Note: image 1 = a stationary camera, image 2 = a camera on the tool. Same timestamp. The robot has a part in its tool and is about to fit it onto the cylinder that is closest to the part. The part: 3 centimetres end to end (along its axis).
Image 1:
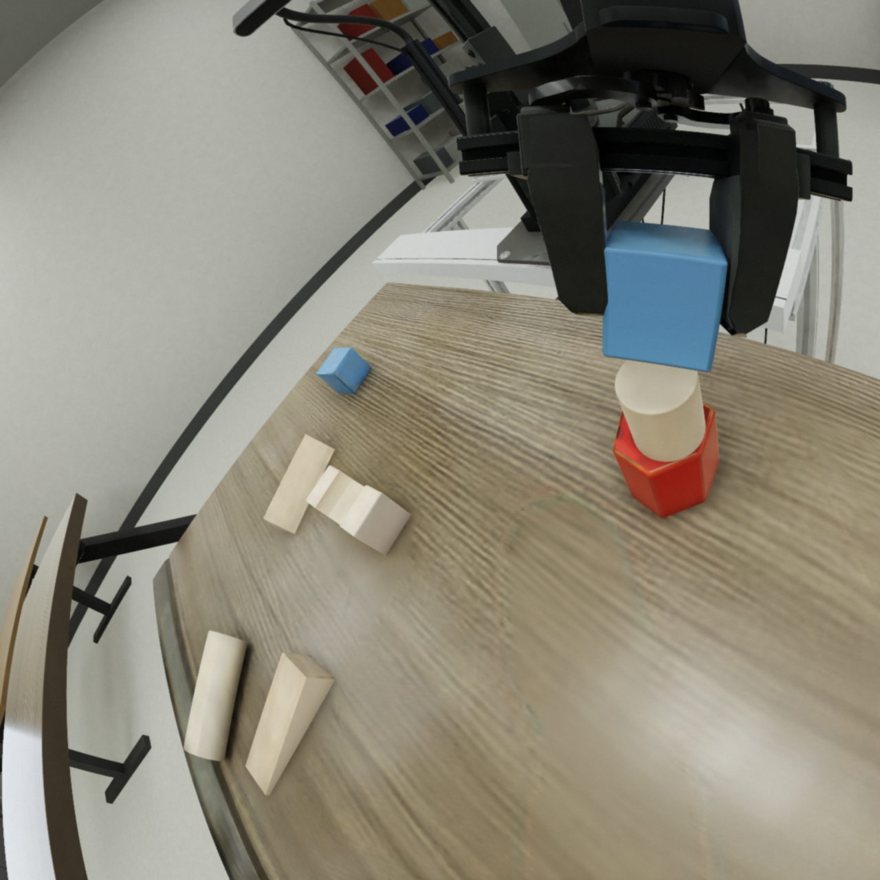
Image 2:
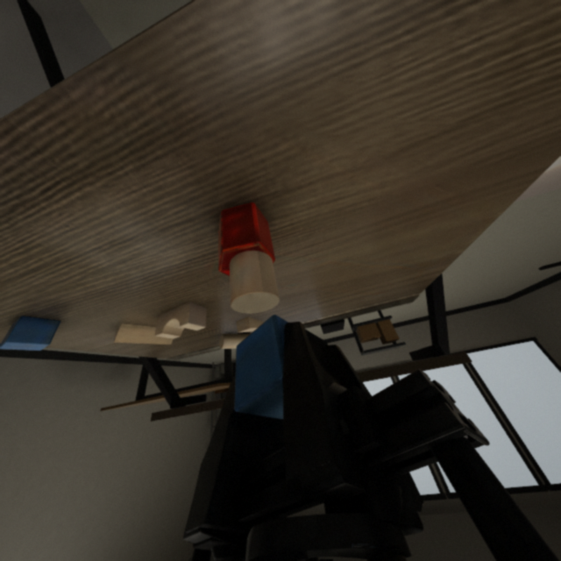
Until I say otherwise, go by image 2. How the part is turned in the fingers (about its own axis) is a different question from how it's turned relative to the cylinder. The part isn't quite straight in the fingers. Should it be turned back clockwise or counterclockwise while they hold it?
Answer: It should be turned back counterclockwise, 6 degrees.
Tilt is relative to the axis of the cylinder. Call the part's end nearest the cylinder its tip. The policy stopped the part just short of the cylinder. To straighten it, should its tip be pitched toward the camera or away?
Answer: Its tip should be pitched toward the camera.
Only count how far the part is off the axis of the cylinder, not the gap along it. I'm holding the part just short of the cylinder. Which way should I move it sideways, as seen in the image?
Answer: Left.
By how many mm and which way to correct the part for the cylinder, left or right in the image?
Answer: 7.7 mm left
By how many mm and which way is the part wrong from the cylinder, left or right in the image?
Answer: 7.7 mm right
